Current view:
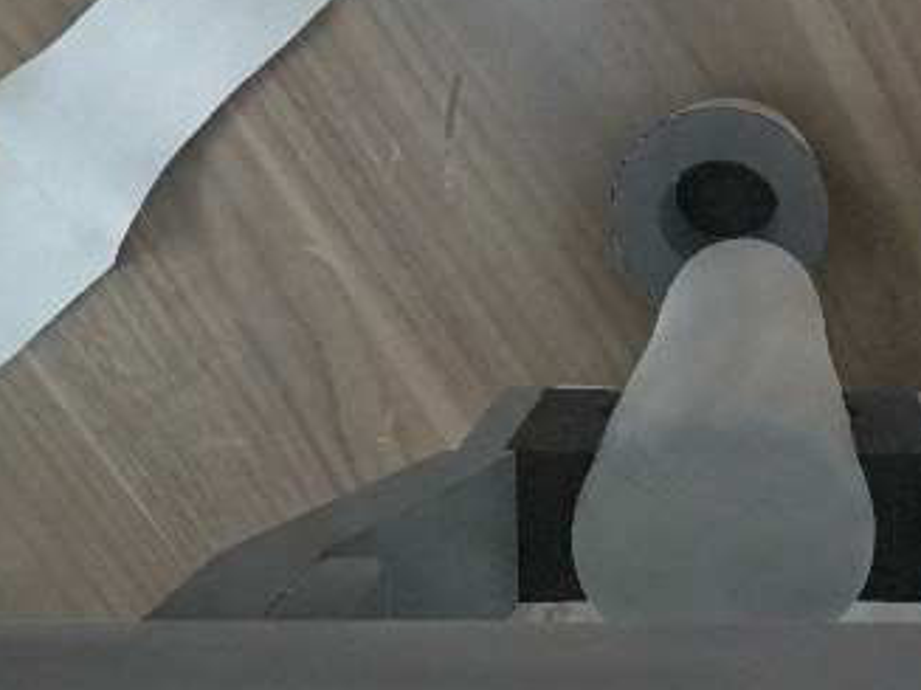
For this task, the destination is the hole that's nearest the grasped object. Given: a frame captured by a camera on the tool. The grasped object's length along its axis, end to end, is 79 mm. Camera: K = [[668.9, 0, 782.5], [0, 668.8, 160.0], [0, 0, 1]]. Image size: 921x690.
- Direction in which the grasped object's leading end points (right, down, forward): [-0.03, -0.10, 0.99]
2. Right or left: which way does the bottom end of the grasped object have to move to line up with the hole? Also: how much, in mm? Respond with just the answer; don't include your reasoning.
Left, 10 mm
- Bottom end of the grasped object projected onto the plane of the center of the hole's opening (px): [748, 257]
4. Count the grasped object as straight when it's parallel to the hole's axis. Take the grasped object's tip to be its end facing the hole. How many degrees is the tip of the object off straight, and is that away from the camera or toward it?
3°, away from the camera
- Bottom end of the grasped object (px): [743, 301]
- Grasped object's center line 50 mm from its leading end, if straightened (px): [730, 423]
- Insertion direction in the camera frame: [-0.02, -0.14, 0.99]
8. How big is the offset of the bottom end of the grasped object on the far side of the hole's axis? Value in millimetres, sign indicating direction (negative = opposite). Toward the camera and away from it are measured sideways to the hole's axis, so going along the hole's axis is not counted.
+10
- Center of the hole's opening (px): [719, 216]
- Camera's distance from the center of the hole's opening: 17.9 cm
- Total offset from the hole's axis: 14 mm
